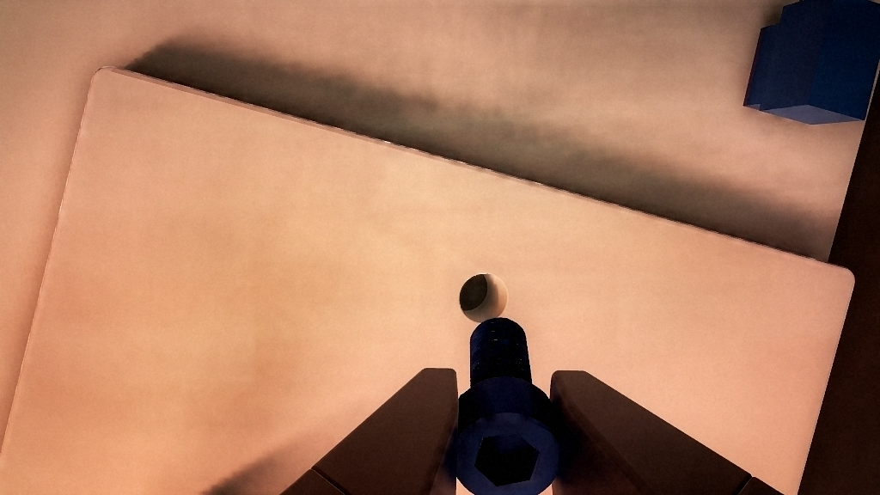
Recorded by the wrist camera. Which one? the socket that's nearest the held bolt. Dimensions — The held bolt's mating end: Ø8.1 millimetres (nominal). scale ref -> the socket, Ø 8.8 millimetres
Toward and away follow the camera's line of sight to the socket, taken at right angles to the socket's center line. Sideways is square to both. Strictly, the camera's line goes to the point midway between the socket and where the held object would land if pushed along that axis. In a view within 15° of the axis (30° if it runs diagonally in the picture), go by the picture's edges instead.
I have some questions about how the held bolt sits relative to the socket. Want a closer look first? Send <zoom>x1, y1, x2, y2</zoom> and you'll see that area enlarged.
<zoom>340, 145, 690, 495</zoom>
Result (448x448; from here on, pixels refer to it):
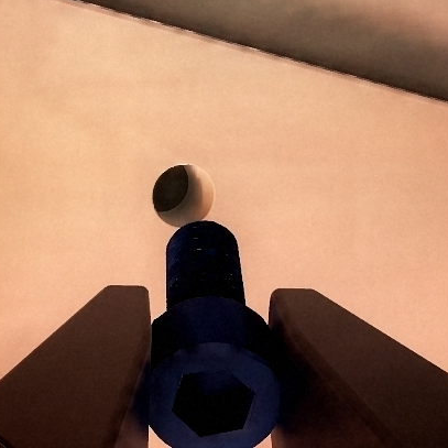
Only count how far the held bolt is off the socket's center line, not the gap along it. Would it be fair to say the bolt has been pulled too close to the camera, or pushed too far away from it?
pulled
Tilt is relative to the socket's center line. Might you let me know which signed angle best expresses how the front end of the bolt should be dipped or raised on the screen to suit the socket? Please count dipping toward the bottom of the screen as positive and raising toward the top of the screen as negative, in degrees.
+21.8°
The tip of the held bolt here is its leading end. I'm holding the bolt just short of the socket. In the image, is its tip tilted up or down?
Up
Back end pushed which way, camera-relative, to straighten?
Away from the camera.
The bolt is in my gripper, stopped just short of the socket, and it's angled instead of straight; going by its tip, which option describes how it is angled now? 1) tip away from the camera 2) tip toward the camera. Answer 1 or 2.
1
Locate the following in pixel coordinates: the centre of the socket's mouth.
(183, 195)
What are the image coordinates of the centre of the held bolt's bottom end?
(202, 250)
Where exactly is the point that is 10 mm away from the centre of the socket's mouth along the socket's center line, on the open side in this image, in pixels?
(202, 206)
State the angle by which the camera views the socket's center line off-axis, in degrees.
16.8
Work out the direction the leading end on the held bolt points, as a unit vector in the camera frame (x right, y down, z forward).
[0.03, -0.38, 0.92]
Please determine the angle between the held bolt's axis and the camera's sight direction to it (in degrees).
28.3
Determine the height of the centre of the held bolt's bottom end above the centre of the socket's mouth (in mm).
36.6
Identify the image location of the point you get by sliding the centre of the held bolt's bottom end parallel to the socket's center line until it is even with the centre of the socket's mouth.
(132, 202)
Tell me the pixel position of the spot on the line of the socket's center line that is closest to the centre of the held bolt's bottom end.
(265, 241)
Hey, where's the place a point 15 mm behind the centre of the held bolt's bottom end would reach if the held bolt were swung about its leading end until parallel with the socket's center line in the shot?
(243, 278)
